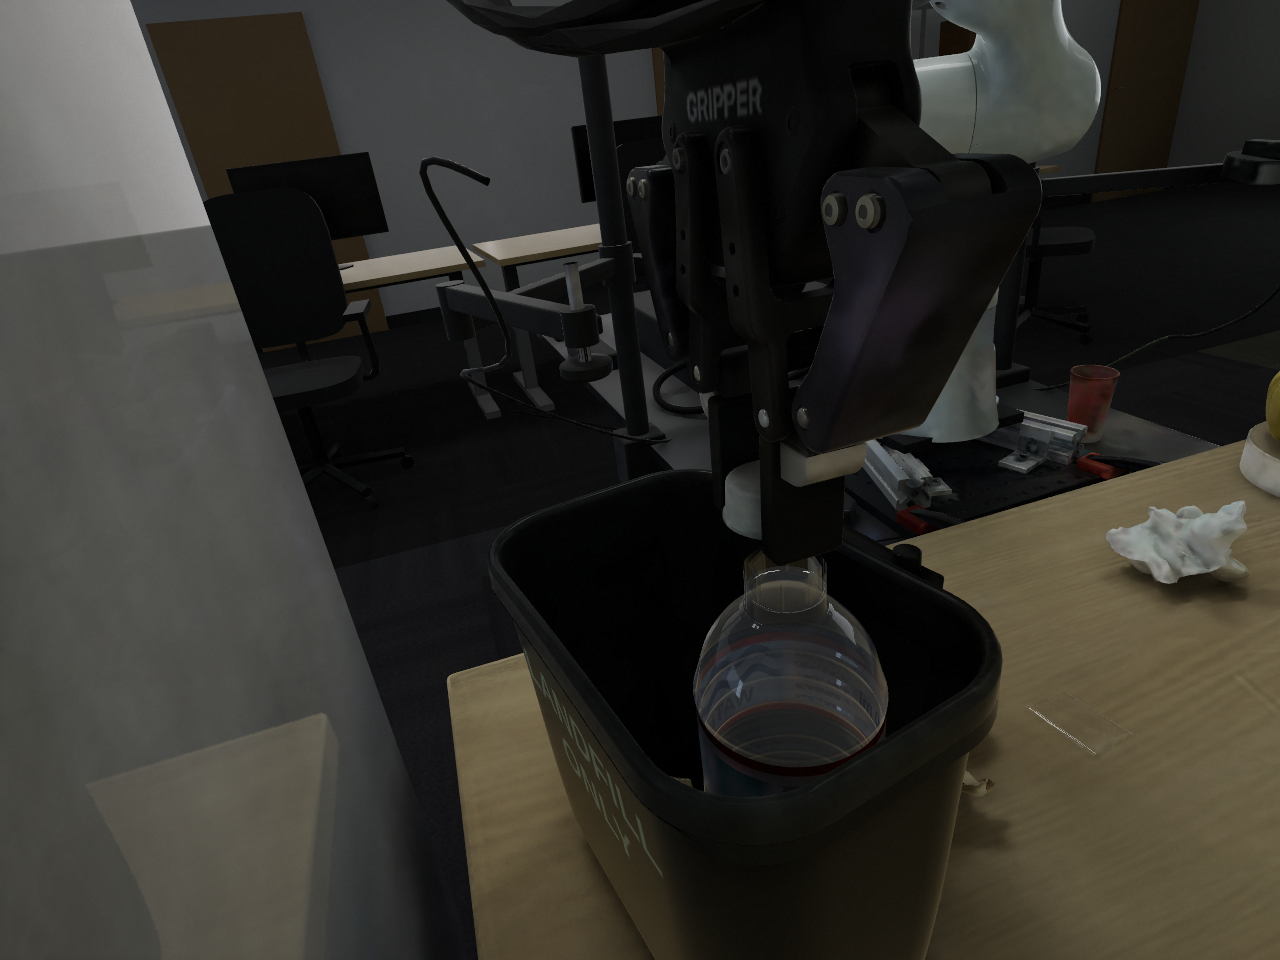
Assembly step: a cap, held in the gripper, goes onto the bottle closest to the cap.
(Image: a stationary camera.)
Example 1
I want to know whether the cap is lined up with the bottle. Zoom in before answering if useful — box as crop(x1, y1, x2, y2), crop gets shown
crop(690, 440, 860, 610)
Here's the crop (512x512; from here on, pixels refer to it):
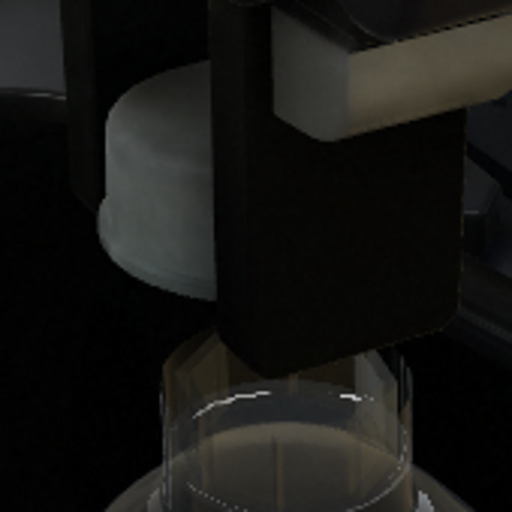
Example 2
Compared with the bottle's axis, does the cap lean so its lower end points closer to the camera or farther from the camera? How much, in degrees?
0.3° closer
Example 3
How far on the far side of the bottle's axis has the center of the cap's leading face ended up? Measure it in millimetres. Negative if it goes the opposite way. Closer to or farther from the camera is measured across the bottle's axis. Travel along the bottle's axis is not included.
-2.7
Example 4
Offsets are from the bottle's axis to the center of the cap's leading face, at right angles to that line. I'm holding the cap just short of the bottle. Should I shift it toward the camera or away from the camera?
I should shift it away from the camera.
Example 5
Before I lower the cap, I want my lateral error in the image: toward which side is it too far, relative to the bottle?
The left.
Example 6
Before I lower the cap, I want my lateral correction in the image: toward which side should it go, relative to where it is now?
The right.
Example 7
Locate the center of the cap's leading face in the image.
(249, 226)
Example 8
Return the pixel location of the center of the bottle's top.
(284, 376)
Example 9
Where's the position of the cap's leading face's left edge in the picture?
(98, 227)
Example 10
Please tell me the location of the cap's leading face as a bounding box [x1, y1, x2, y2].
[99, 157, 404, 303]
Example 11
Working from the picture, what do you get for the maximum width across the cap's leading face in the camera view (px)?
305
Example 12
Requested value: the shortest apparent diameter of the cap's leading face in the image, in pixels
147
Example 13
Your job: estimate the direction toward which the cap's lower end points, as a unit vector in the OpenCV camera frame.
[0.10, 0.89, 0.44]
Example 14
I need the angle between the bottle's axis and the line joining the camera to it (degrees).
56.4
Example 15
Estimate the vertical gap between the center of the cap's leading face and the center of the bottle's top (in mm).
19.3
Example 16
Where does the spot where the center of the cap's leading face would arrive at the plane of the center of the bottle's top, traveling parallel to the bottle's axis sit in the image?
(255, 392)
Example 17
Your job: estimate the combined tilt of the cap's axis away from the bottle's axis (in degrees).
1.1
